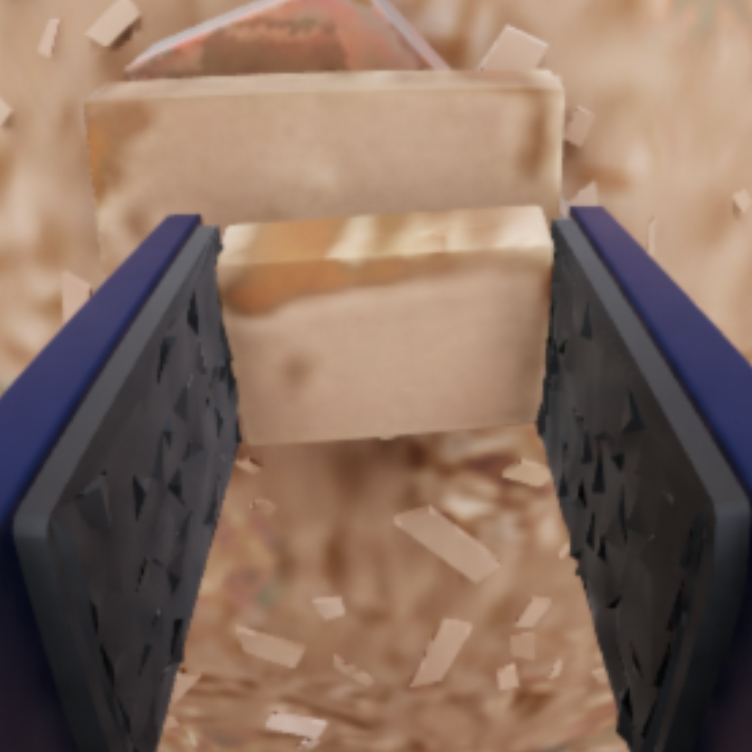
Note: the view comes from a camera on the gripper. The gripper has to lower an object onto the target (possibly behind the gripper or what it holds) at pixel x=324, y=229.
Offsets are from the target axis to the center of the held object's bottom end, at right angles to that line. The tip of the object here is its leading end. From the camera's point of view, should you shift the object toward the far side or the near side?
The near side
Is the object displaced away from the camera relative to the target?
Yes
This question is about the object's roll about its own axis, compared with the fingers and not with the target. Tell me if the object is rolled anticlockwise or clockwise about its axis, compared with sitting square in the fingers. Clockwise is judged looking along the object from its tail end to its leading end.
anticlockwise
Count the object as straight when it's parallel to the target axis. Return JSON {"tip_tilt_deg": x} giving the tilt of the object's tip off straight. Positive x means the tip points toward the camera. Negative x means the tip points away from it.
{"tip_tilt_deg": 5}
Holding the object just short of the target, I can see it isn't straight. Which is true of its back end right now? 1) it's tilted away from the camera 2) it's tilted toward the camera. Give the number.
1
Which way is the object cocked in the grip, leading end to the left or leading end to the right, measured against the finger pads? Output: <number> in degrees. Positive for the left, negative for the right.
0
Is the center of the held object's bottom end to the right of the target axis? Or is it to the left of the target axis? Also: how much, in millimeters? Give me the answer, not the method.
right, 8 mm
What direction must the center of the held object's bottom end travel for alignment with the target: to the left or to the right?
left
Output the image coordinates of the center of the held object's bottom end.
[388, 310]
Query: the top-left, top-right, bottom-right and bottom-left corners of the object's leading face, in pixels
[220, 225], [541, 204], [537, 385], [256, 401]
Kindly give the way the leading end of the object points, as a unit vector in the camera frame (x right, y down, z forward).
[-0.02, -0.53, 0.85]
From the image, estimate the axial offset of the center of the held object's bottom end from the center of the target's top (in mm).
8 mm
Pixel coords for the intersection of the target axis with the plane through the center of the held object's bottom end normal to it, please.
[319, 261]
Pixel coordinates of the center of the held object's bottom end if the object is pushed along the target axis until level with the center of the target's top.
[388, 276]
